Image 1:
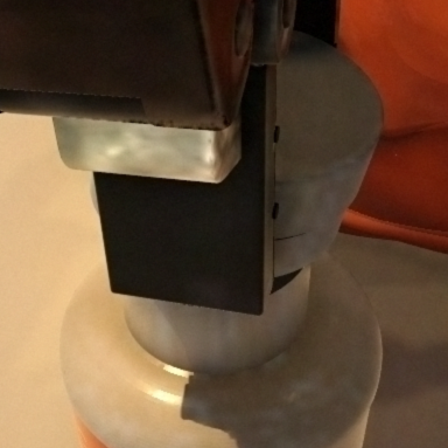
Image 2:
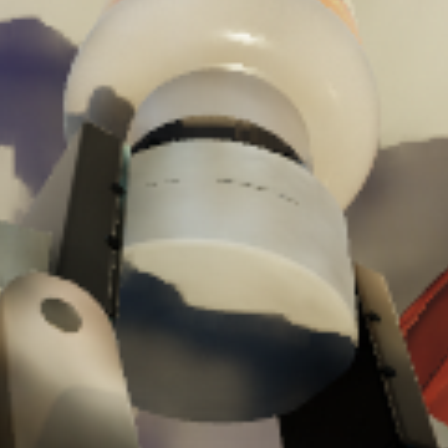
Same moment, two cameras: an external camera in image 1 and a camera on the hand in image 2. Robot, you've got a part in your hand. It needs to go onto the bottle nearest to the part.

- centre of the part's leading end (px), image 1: (213, 190)
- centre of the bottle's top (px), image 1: (211, 233)
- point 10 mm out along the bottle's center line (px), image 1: (210, 187)
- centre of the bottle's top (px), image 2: (213, 205)
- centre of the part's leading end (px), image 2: (214, 241)
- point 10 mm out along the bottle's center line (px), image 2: (209, 243)
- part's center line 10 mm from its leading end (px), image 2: (209, 293)
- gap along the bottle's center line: 8.5 mm
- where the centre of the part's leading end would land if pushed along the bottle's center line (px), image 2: (217, 209)
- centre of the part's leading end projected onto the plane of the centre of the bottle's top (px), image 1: (214, 230)

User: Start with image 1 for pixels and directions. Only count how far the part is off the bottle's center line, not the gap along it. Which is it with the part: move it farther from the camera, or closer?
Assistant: Move it closer to the camera, 0.8 mm.

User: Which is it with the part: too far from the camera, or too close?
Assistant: Too far from the camera, 0.8 mm.

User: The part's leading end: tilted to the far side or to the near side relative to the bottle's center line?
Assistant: near side

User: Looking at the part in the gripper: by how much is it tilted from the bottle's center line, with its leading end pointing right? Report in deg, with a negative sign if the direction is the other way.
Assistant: -11

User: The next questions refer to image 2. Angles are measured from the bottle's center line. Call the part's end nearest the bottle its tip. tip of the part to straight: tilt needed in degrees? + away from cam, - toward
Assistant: +11°

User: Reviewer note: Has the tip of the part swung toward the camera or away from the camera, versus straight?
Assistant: The tip has swung 11° toward the camera.
